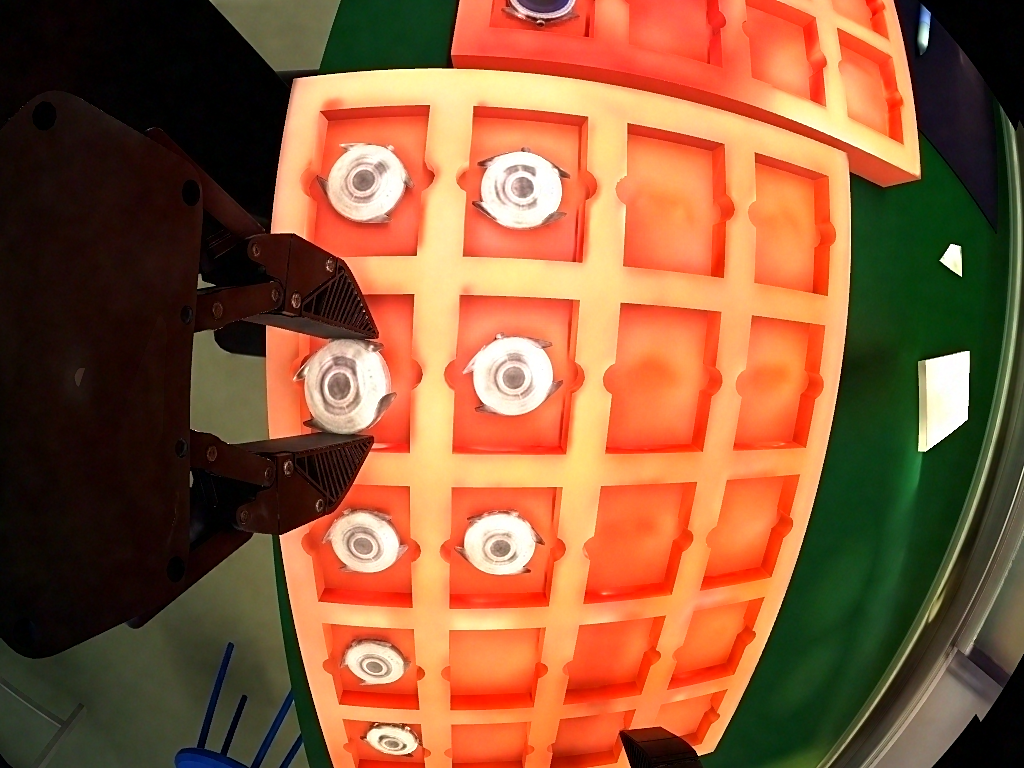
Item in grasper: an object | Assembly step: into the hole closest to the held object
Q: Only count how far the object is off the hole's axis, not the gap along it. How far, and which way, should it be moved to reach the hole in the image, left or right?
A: 6 mm left

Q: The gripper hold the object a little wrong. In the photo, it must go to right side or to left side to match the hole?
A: Left side

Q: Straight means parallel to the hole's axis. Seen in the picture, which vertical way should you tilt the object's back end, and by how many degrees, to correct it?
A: Down, 12°

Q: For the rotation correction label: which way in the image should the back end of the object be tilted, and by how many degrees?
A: Right, 14°

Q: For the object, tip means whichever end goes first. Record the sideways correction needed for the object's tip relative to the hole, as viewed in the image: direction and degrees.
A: Left, 14°
